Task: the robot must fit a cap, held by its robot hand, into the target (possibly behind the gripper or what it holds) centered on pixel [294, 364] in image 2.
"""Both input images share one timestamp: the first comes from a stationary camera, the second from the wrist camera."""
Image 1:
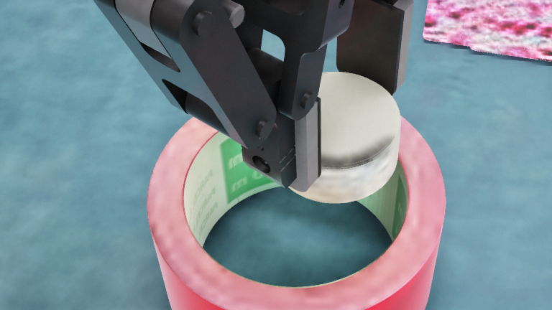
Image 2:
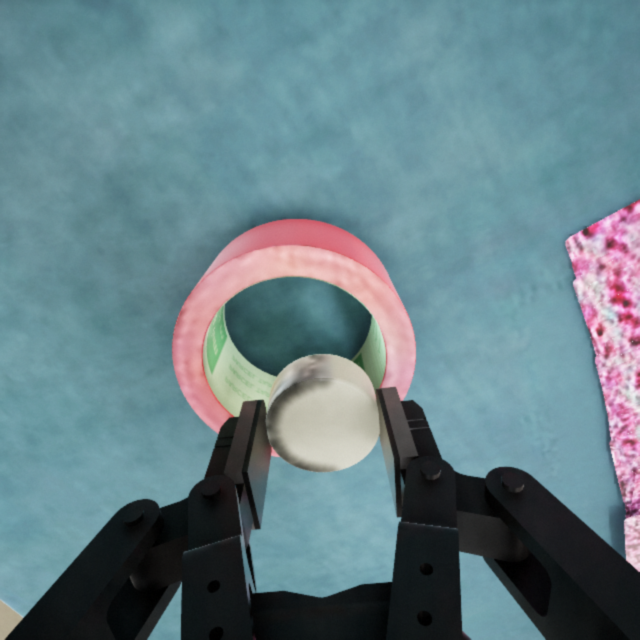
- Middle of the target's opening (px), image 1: (295, 188)
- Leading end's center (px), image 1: (334, 154)
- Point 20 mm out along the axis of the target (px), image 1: (294, 151)
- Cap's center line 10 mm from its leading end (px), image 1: (334, 134)
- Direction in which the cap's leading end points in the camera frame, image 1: [0.05, 0.63, 0.77]
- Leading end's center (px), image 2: (322, 399)
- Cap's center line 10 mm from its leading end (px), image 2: (322, 414)
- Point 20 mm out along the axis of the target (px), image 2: (292, 391)
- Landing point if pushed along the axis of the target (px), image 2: (321, 379)
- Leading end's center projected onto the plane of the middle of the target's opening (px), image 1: (334, 181)
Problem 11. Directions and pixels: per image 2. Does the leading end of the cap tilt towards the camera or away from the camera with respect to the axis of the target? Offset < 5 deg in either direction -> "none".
none
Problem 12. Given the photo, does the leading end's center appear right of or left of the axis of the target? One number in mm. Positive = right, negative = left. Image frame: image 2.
11.2
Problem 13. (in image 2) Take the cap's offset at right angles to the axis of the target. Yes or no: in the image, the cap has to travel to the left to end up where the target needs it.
Yes
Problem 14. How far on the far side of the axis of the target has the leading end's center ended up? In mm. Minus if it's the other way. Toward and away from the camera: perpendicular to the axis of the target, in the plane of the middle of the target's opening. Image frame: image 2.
7.1
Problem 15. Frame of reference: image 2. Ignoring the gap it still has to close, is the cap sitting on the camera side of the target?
No
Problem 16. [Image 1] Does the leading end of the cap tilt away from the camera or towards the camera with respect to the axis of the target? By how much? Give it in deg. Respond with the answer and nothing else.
1 deg towards
